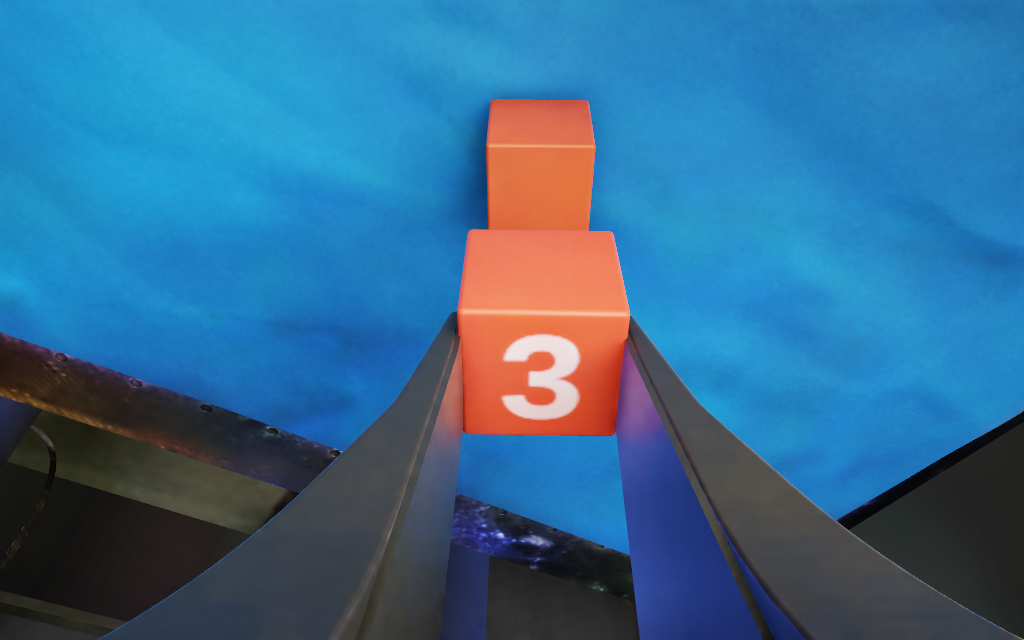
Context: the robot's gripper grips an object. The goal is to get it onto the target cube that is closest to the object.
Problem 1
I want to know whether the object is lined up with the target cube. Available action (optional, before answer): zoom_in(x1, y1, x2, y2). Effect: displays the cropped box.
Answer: zoom_in(230, 0, 760, 530)
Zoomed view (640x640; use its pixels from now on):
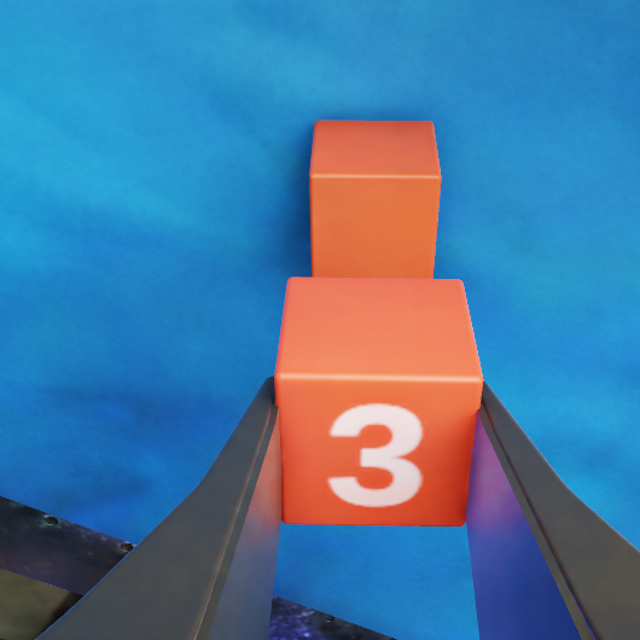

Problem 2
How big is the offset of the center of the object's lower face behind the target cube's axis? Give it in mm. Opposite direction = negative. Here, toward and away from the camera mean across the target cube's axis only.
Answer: -9.2

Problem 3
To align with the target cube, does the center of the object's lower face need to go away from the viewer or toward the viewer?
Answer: Away

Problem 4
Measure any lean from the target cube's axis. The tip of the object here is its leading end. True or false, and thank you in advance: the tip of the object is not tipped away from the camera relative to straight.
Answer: False

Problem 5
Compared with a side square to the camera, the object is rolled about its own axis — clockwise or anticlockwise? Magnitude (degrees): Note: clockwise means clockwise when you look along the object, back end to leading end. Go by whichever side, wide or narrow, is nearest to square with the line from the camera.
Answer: Clockwise, 3°

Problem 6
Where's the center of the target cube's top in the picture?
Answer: [373, 233]

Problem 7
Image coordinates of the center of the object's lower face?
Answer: [372, 349]

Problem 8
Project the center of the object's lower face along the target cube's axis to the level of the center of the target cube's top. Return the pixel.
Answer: [370, 198]

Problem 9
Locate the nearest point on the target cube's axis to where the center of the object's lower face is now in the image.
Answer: [376, 388]

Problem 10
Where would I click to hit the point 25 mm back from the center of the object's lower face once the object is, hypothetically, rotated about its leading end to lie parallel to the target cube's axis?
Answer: [374, 448]

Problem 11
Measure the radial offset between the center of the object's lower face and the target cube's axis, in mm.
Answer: 9.2 mm
